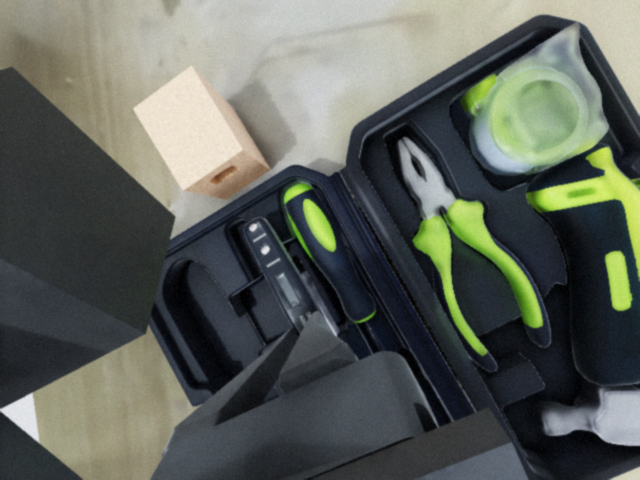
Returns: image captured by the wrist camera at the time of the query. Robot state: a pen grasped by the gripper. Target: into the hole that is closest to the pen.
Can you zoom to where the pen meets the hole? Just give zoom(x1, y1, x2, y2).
zoom(150, 110, 350, 310)
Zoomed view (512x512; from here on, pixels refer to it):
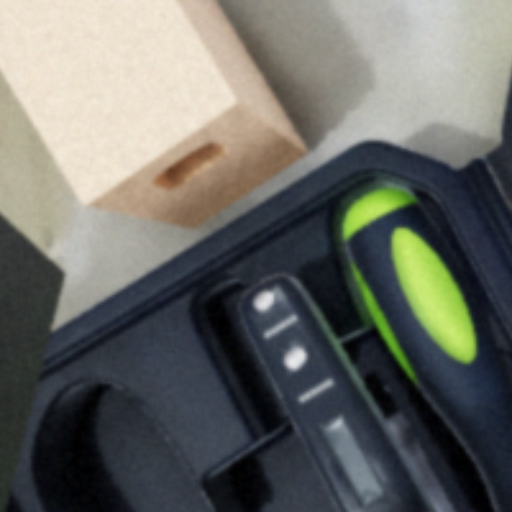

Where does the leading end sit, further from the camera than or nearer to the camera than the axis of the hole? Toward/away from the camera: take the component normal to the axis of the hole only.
nearer

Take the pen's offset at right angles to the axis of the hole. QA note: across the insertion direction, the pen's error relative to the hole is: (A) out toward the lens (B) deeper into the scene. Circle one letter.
A

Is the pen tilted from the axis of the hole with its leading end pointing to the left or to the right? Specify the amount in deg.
right, 2 degrees

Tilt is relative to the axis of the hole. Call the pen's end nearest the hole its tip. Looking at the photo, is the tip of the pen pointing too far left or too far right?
It's pointing too far right.

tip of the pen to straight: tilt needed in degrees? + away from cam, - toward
-8°

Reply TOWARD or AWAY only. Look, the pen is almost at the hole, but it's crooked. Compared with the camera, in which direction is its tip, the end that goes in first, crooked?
AWAY

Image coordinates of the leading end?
[263, 284]

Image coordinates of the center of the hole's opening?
[190, 166]

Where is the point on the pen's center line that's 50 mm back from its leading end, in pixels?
[371, 478]

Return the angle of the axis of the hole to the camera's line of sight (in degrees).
69 degrees

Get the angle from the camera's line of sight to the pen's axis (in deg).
71 degrees

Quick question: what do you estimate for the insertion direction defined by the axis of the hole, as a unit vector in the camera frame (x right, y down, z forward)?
[-0.52, -0.85, 0.01]

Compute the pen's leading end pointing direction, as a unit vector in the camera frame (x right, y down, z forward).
[-0.50, -0.85, 0.16]

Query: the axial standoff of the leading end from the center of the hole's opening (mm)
32.9 mm

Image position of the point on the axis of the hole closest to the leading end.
[264, 287]

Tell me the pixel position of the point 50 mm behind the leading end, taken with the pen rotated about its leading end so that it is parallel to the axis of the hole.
[378, 473]

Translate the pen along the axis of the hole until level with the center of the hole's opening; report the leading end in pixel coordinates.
[187, 161]
